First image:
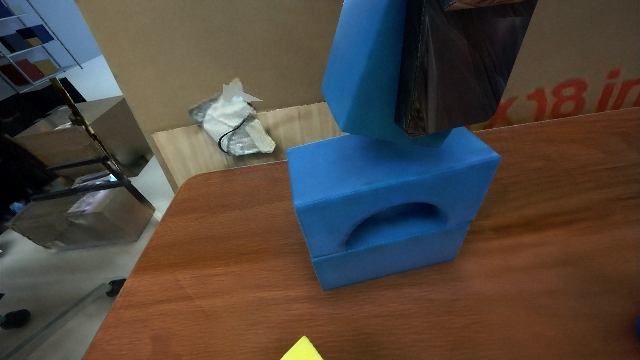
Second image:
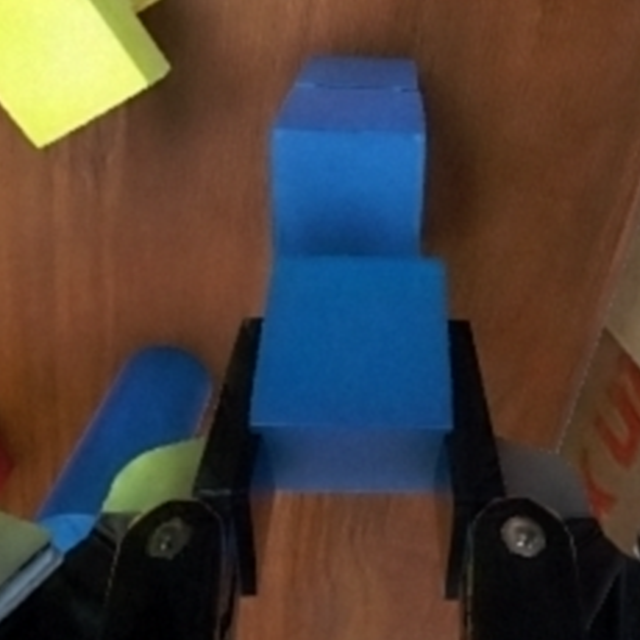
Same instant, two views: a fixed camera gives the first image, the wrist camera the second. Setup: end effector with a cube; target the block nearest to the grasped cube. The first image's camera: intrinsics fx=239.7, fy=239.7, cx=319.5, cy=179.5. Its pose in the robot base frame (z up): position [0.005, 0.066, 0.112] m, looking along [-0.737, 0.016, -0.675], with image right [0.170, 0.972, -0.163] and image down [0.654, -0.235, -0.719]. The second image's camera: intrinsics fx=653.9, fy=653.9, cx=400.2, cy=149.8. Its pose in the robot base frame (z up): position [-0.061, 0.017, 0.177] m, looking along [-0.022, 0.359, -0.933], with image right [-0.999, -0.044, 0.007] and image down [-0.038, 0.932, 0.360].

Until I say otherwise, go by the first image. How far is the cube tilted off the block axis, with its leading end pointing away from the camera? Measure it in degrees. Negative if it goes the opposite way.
-11
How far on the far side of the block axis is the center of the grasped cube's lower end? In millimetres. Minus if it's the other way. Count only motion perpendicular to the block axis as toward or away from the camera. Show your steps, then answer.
The first image: leading end at (374, 117), block at (380, 151)
The second image: leading end at (358, 300), block at (345, 271)
Let g be the gap along the axis, d the offset away from the first image's camera, and s the offset to the right in the first image
s ≈ -1.7 mm
In the first image it looks 10.2 mm out along the axis: 0.79 g + 0.61 d + 0.01 s = 10.2
In the second image it looks 3.0 mm across the axis (right is positive): 0.97 d - 0.24 s = 3.0
Solving: g = 10.9 mm, d = 2.7 mm
Answer: +2.7
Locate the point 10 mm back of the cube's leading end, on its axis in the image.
(389, 84)
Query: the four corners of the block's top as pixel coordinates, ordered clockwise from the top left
(285, 148), (445, 109), (505, 156), (292, 208)
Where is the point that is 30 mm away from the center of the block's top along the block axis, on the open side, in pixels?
(381, 49)
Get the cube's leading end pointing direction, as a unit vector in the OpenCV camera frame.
[-0.26, 0.77, 0.58]
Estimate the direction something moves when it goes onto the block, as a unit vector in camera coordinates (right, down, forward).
[0.16, 0.72, 0.68]
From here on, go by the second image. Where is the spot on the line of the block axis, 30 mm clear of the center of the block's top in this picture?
(332, 373)
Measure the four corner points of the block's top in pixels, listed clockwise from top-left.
(267, 127), (427, 133), (411, 393), (276, 389)
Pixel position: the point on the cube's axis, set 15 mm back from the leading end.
(355, 378)
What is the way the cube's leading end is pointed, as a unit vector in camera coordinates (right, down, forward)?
[-0.01, -0.72, 0.69]
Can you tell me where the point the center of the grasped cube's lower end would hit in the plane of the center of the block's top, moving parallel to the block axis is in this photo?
(361, 269)
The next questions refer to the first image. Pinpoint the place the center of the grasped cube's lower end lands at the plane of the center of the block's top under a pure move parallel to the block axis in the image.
(374, 146)
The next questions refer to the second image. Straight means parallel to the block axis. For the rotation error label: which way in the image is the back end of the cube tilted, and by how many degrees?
Right, 3°
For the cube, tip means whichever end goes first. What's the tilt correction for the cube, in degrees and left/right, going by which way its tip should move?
3° right
